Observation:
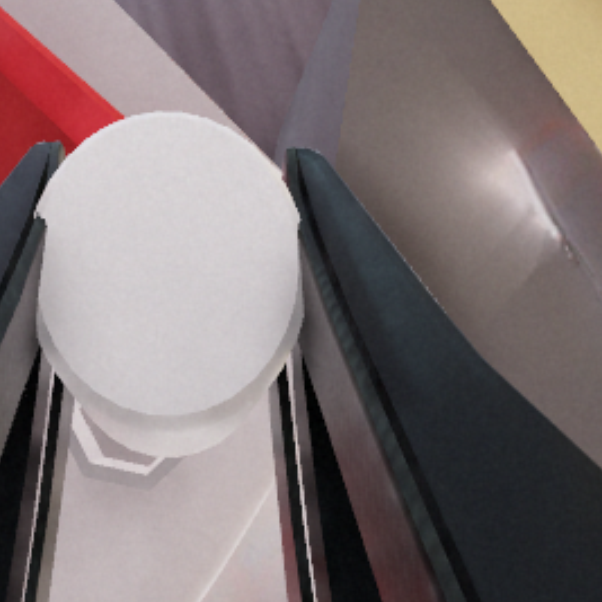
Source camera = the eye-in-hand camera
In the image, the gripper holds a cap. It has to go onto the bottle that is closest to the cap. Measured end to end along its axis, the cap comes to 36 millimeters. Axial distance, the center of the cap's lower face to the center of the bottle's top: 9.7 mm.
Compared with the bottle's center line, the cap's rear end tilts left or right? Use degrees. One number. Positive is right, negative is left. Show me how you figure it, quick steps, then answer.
Lower end at x=167, y=319
30 mm back along its center line: x=166, y=265
If it were straight, that would be at x=170, y=283
The difference has a component of 3.8 px left
At about 10.78 px/mm, that's 3.8 / 10.78 = 0.4 mm
Its rear end leans asin(0.4 / 30) = 1° that way, so its lower end points right
=> -1
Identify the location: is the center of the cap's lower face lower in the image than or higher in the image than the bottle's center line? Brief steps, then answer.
Lower end at x=167, y=319, bottle at x=131, y=383
Gap along the axis ≈ 9.7 mm
Pushed straight on, it lands at x=166, y=327
Its miss has a component of 55.8 px up in the image
Scale that way ≈ 9.46 px/mm
Offset = 55.8 / 9.46 = 5.9 mm
=> higher
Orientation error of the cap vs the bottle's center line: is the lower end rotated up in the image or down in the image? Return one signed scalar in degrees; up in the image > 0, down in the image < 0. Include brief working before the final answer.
Lower end at x=167, y=319
30 mm back along its center line: x=166, y=265
If it were straight, that would be at x=170, y=283
The difference has a component of 17.6 px up in the image
At about 12.43 px/mm, that's 17.6 / 12.43 = 1.4 mm
Its rear end leans asin(1.4 / 30) = 3° that way, so its lower end points down in the image
=> -3
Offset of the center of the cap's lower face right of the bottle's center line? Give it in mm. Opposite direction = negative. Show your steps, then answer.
Lower end at x=167, y=319, bottle at x=131, y=383
Gap along the axis ≈ 9.7 mm
Pushed straight on, it lands at x=166, y=327
Its miss has a component of 35.5 px right
Scale that way ≈ 7.79 px/mm
Offset = 35.5 / 7.79 = 4.6 mm
=> 4.6
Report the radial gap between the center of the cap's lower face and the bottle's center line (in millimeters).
7.5 mm
